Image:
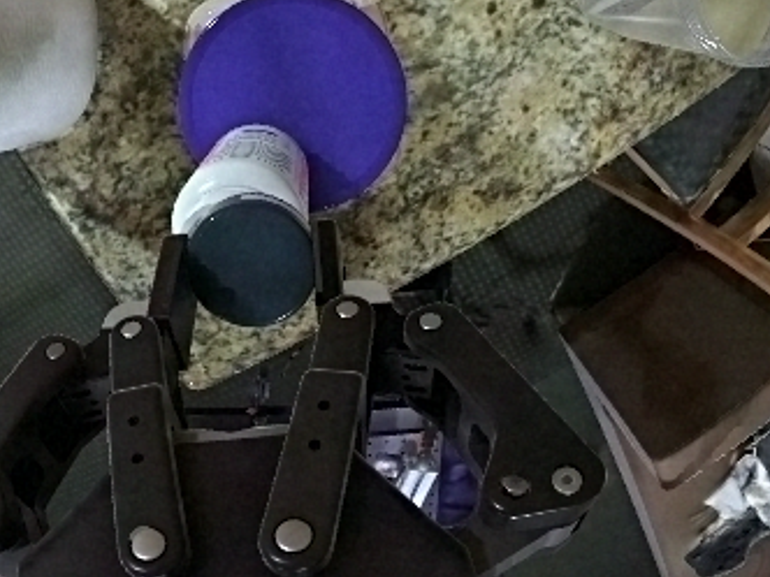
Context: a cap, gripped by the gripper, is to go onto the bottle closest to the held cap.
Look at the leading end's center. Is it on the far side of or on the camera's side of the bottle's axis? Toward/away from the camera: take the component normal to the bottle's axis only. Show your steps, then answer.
Leading end at (254, 253), bottle at (230, 253)
Gap along the axis ≈ 10.1 mm
Pushed straight on, it lands at (257, 241)
Its miss has a component of 19.1 px towards the camera
Scale that way ≈ 2.82 px/mm
Offset = 19.1 / 2.82 = 6.8 mm
Answer: Camera's side
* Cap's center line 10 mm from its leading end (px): (251, 264)
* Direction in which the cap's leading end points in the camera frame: [-0.02, -0.20, 0.98]
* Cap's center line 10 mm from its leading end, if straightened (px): (251, 266)
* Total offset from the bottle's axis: 10.0 mm
